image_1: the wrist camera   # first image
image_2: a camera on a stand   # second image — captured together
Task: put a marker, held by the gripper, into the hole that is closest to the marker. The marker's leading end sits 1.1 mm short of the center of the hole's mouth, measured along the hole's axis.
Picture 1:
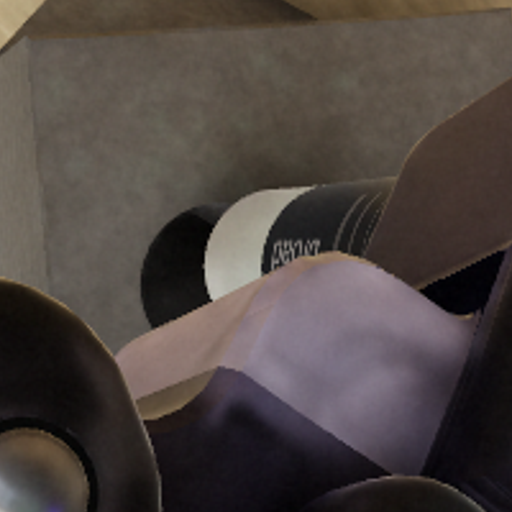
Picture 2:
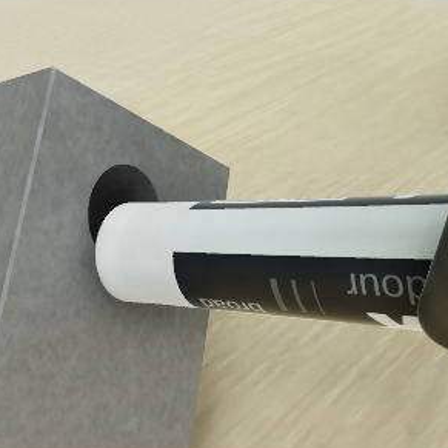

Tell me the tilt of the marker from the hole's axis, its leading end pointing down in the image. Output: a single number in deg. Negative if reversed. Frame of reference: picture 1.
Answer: 0
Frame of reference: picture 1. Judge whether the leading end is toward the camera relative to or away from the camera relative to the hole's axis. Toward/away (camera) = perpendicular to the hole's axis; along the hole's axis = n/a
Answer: Away
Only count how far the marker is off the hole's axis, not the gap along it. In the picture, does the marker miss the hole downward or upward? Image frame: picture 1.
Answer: It misses upward in the picture.
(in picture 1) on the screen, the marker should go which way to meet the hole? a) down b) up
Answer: a
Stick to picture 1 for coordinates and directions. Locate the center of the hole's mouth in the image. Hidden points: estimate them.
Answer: (222, 285)
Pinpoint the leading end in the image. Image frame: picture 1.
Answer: (277, 266)
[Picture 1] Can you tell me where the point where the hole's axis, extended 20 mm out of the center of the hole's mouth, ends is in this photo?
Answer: (286, 289)
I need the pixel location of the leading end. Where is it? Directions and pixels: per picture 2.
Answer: (129, 252)
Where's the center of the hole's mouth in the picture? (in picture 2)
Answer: (126, 215)
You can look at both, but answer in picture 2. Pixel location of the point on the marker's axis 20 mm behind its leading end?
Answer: (217, 254)
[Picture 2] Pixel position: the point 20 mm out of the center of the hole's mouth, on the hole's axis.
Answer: (212, 212)
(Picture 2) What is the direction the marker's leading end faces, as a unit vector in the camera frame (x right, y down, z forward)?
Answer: [-0.70, 0.04, 0.71]
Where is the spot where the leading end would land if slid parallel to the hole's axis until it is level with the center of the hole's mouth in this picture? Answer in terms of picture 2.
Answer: (125, 251)
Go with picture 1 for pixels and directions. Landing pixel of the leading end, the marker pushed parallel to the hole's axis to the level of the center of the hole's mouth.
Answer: (274, 266)
